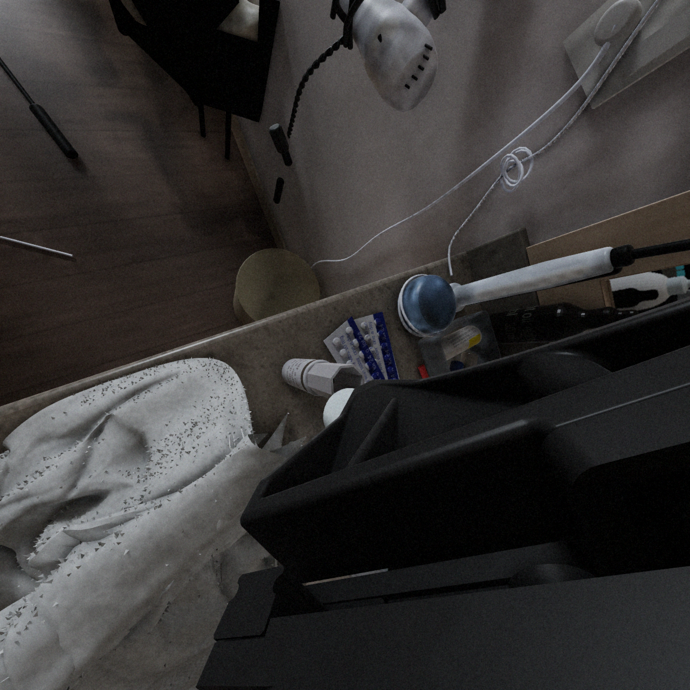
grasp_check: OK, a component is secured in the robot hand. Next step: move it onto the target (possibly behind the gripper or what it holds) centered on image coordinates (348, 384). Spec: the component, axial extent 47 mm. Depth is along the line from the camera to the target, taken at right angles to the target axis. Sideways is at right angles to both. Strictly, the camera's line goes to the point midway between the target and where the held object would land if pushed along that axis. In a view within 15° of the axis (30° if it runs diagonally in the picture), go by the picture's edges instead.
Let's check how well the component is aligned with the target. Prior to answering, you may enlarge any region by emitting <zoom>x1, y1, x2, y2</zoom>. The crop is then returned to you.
<zoom>260, 330, 410, 480</zoom>
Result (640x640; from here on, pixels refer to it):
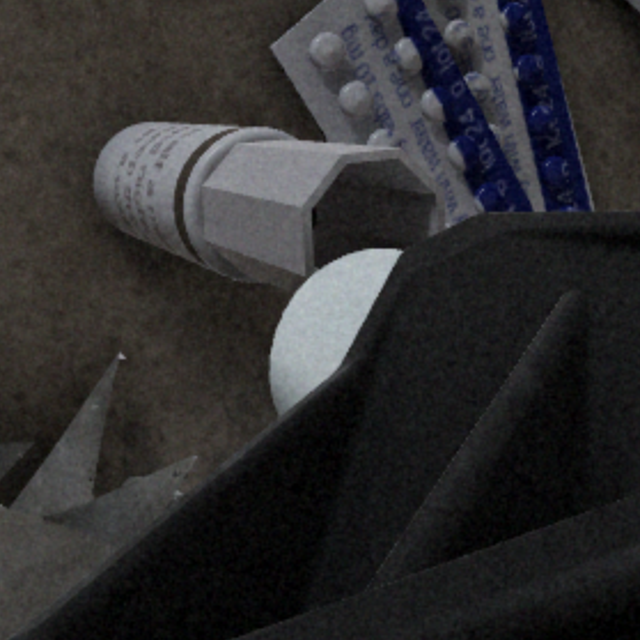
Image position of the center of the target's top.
[377, 231]
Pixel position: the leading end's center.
[366, 356]
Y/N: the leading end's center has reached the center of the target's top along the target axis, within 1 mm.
no
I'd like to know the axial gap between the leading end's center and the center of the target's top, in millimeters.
4.3 mm
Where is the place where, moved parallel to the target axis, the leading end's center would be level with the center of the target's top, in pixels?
[352, 349]
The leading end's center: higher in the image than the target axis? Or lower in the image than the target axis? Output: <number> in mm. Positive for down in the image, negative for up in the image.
16.5
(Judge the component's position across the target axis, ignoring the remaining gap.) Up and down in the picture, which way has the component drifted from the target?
Down
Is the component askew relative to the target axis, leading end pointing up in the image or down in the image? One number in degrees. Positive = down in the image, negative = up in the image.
-1
